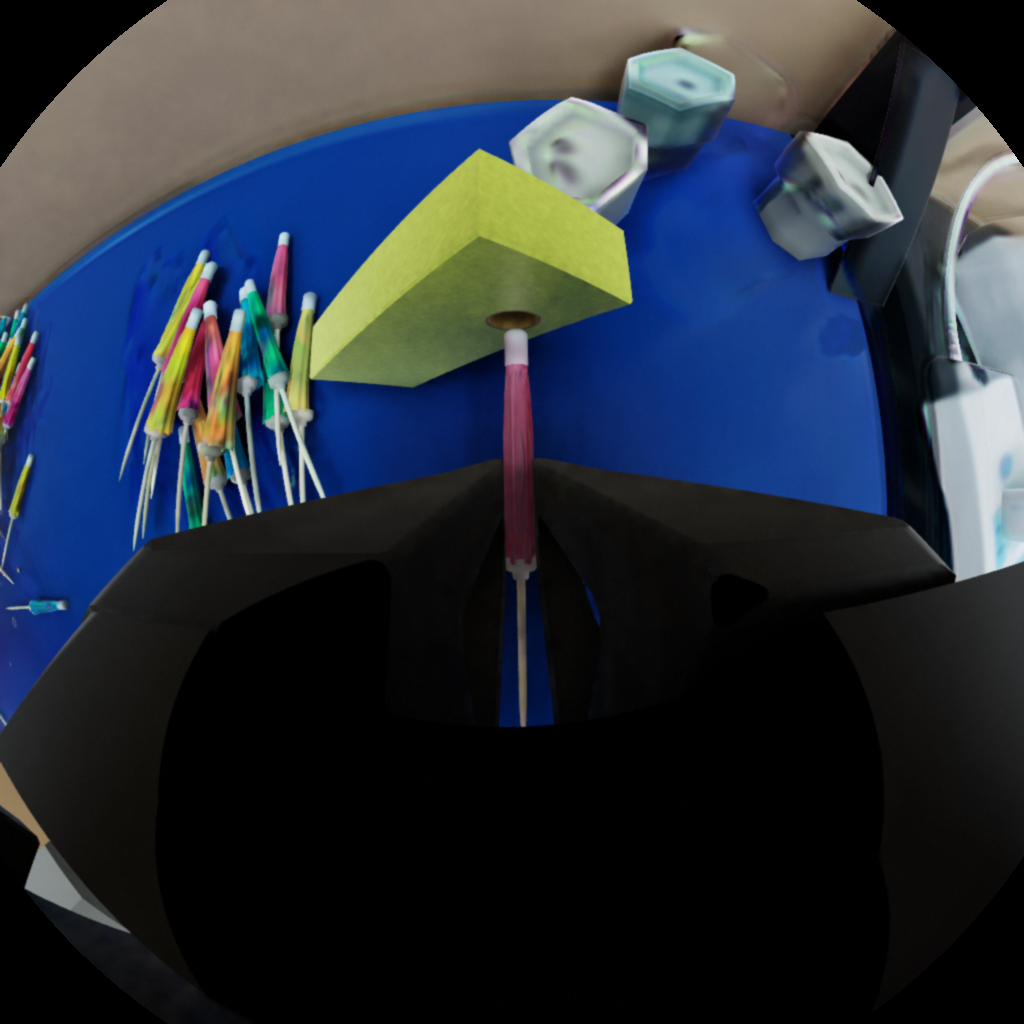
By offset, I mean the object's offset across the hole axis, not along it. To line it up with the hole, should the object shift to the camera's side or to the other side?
the camera's side
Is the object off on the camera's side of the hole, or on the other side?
the other side
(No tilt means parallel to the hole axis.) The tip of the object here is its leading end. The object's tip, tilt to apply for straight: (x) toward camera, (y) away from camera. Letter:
y
